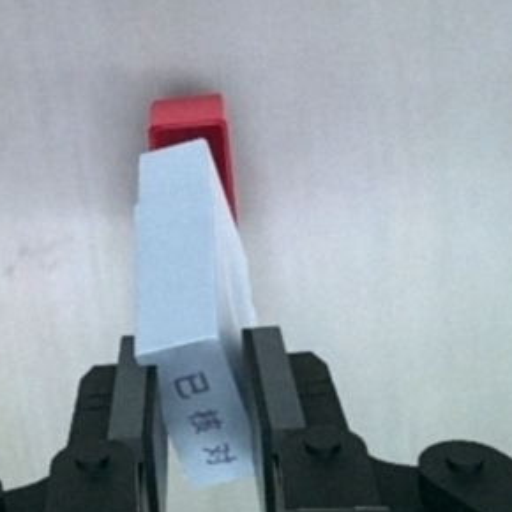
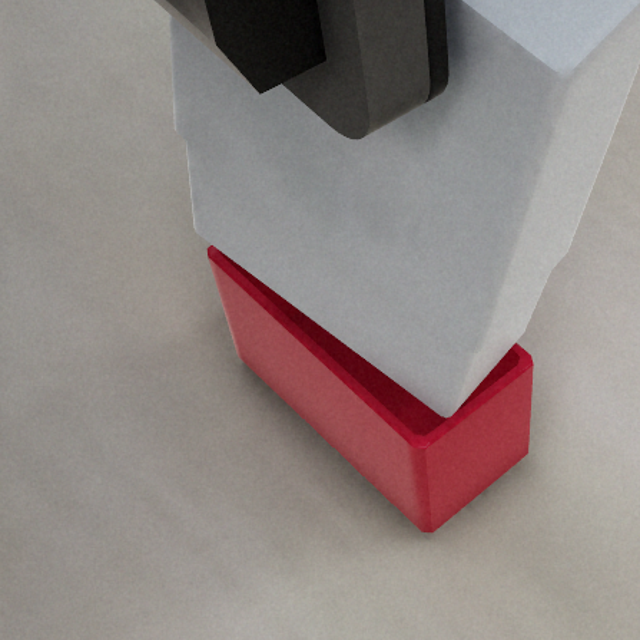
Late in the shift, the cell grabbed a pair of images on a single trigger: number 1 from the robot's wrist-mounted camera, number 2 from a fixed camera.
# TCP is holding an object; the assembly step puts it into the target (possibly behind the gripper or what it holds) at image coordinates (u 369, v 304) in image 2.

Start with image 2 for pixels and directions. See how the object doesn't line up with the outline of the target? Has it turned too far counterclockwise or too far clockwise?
counterclockwise

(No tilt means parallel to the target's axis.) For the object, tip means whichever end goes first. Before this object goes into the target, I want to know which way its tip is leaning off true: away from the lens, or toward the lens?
Away from the lens

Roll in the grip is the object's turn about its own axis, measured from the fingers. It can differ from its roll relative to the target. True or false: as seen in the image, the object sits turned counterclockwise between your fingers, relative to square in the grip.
True

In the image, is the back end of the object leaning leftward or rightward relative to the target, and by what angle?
Rightward, 7°

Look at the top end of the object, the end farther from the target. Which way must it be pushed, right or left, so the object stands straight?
Left

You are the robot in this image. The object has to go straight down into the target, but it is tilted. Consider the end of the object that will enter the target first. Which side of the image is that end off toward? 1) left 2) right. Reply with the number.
1
